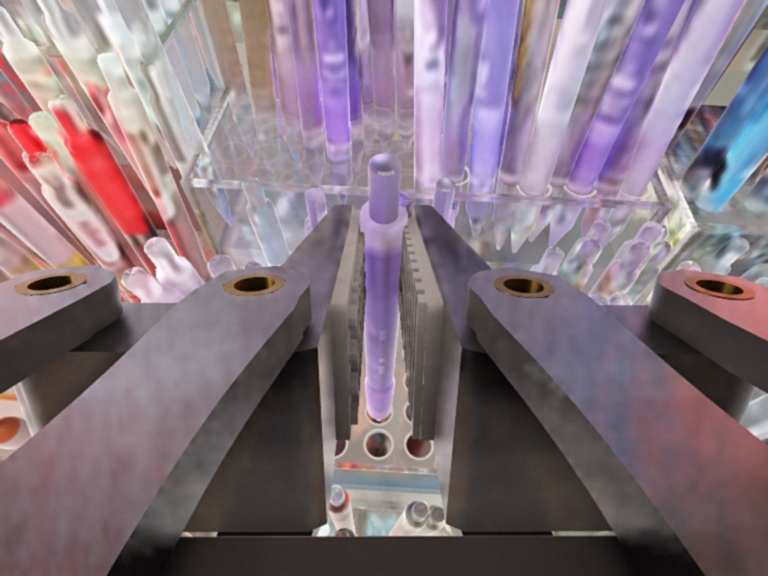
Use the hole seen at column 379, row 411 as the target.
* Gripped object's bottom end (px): (379,419)
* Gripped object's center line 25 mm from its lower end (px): (379,400)
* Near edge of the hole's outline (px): (378,423)
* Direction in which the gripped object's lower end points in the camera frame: [-0.02, 0.56, 0.83]
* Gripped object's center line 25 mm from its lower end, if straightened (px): (379,400)
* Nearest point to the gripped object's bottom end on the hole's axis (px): (379,407)
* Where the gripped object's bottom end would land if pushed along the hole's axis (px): (379,422)

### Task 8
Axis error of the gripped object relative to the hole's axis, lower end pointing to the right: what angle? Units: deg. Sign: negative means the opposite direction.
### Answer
0

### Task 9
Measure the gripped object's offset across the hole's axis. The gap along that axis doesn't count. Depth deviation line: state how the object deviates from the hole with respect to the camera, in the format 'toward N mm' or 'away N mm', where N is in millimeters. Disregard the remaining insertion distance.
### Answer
toward 5 mm

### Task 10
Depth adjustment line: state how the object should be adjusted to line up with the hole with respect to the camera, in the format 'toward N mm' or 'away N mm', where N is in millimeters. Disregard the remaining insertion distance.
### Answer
away 5 mm
